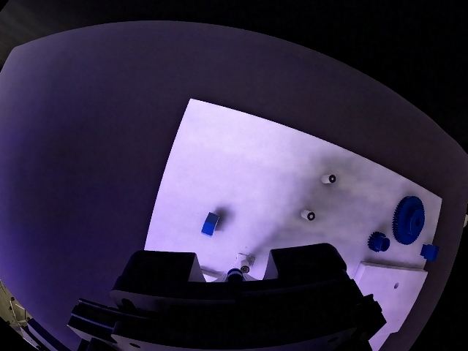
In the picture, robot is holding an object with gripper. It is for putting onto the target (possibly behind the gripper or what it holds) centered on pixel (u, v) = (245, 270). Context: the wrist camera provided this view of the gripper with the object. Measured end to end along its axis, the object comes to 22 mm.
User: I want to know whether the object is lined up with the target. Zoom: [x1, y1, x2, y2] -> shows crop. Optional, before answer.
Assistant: [190, 210, 290, 310]
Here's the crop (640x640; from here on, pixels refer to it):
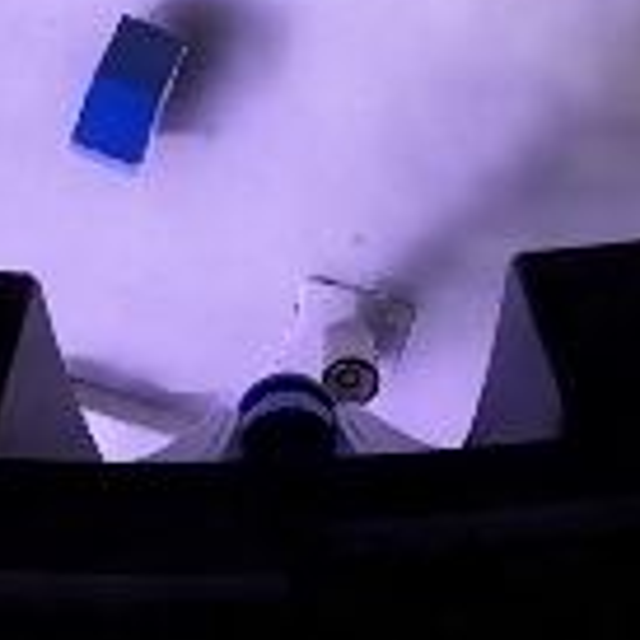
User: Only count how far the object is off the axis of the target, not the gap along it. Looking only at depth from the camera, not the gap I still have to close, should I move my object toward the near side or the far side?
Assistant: Toward the near side.
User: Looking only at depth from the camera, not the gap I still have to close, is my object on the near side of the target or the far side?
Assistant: It's on the far side.
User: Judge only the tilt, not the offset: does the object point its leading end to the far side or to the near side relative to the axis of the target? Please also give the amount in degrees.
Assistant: 8° to the far side
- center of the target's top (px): [350, 384]
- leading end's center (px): [288, 420]
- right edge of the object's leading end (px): [342, 417]
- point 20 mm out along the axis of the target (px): [358, 448]
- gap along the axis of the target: 7.0 mm
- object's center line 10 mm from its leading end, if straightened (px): [288, 454]
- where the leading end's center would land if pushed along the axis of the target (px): [288, 399]
